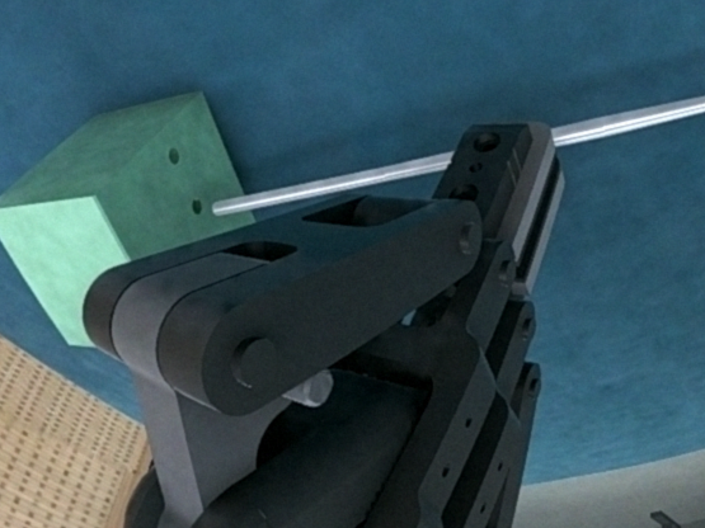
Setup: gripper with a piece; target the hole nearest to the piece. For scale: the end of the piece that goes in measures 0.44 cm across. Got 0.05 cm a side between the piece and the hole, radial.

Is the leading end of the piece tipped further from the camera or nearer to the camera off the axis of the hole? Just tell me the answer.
further
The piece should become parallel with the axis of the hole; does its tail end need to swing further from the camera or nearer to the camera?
further
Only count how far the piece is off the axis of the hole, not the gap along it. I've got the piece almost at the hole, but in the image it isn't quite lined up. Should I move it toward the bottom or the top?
top
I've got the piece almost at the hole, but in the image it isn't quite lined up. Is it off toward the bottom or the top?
bottom
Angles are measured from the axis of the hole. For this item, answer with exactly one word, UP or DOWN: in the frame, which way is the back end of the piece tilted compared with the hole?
UP
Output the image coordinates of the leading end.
[215, 209]
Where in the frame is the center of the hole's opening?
[196, 206]
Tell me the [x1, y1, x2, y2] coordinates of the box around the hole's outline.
[192, 198, 201, 214]
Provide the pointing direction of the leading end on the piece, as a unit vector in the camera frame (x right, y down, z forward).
[-0.88, 0.20, 0.42]
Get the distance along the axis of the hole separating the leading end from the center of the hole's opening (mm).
6.8 mm
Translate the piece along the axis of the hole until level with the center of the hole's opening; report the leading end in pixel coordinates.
[198, 211]
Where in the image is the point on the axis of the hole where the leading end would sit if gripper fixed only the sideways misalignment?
[214, 204]
